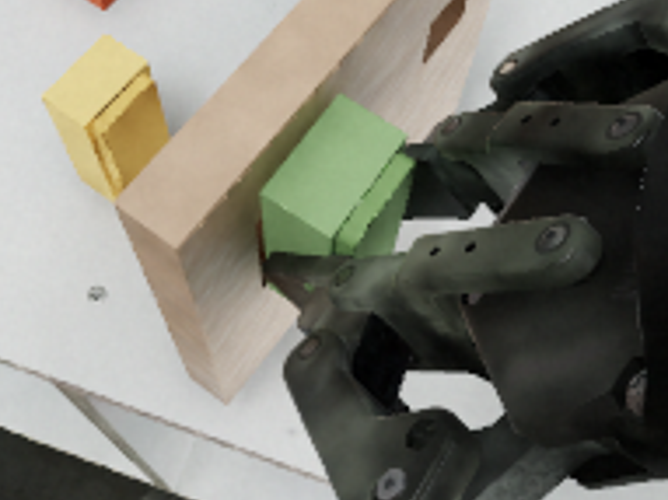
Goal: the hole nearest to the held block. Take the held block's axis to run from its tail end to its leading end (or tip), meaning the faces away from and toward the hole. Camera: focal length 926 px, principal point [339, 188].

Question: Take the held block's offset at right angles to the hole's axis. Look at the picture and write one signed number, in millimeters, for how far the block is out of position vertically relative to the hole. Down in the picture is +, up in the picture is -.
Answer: -1.5 mm
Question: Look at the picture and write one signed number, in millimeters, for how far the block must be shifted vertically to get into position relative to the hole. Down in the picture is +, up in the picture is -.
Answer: +1.5 mm
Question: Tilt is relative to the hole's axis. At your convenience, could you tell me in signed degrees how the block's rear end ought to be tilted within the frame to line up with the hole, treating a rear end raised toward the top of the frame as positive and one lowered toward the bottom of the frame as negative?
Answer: -1.8°
